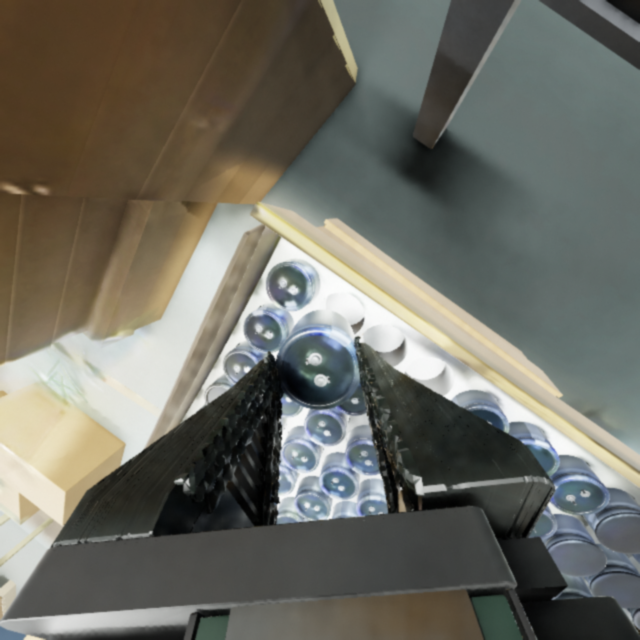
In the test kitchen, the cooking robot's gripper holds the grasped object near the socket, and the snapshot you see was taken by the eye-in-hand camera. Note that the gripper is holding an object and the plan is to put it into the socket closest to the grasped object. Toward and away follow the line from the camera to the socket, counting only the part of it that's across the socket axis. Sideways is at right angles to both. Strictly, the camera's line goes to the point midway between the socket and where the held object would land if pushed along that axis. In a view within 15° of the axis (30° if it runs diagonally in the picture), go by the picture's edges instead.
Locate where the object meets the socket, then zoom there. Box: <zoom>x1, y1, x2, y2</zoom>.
<zoom>230, 260, 390, 420</zoom>
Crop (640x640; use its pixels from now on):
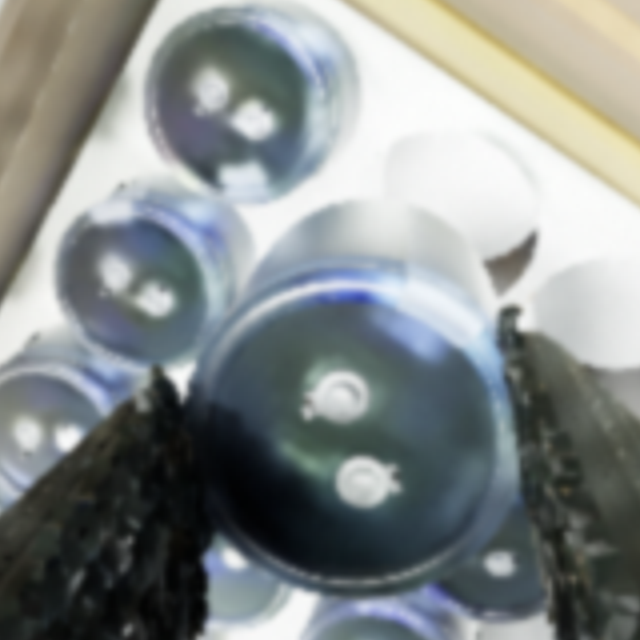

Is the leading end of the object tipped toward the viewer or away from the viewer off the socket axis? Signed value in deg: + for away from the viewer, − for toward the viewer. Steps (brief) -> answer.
Leading end at (371, 319)
50 mm back along its center line: (353, 442)
If it were straight, that would be at (275, 487)
The difference has a component of 71.2 px toward the viewer
At about 7.82 px/mm, that's 71.2 / 7.82 = 9.1 mm
Its tail end leans asin(9.1 / 50) = 10° that way, so its leading end points away from the viewer
Final answer: +10

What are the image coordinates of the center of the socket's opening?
(442, 224)

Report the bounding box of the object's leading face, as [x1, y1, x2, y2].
[247, 196, 496, 437]

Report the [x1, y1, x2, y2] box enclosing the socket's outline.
[349, 131, 539, 312]

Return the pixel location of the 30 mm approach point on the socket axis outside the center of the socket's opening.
(417, 272)

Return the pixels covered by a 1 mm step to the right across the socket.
4.9

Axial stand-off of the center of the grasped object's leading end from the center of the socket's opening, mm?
Can't tell exactly from this far: about 41 to 65 mm. A closer look would help.

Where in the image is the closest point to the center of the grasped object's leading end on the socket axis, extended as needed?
(381, 339)

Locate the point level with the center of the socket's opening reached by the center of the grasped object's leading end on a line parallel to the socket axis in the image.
(435, 209)
